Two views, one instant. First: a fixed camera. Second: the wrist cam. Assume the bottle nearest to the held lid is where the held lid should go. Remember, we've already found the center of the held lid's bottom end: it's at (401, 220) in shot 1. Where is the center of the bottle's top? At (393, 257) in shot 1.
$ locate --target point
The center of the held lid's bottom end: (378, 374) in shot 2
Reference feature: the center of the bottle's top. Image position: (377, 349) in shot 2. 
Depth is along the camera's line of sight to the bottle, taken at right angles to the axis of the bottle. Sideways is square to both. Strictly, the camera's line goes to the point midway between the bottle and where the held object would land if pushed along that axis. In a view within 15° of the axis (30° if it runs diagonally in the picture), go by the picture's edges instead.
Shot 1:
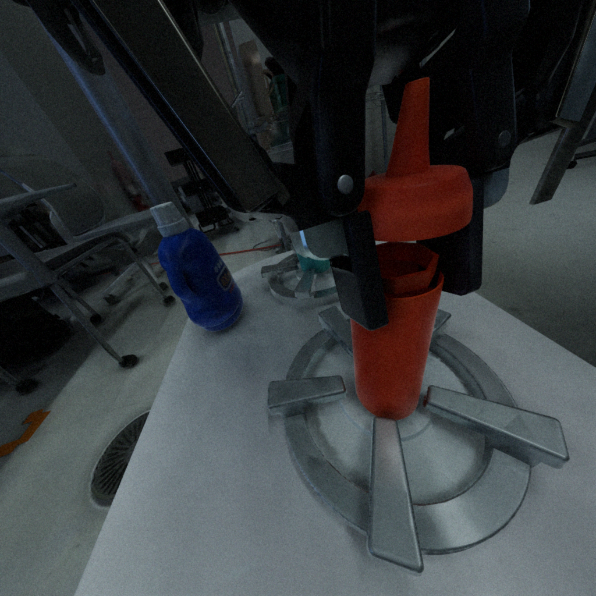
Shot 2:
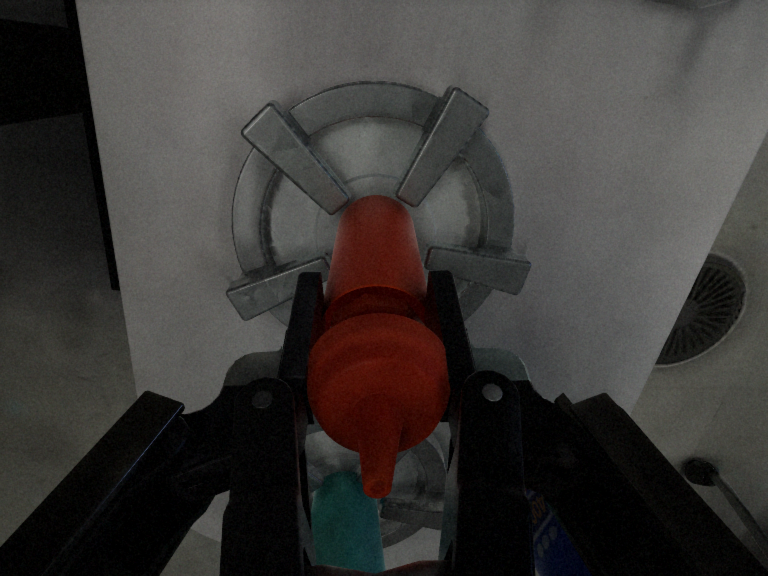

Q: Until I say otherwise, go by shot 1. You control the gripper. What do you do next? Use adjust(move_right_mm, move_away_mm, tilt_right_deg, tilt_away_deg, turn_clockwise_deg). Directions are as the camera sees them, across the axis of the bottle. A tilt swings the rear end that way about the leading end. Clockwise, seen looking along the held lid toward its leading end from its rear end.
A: adjust(-1.9, 1.9, -1, 0, 0)
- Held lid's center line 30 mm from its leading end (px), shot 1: (414, 94)
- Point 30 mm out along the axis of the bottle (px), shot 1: (398, 165)
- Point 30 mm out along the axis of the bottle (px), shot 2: (383, 428)
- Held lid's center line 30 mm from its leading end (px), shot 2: (383, 475)
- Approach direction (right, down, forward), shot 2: [-0.06, -0.44, 0.90]
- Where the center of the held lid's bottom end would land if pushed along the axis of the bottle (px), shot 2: (376, 341)
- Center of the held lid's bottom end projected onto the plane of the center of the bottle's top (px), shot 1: (398, 260)
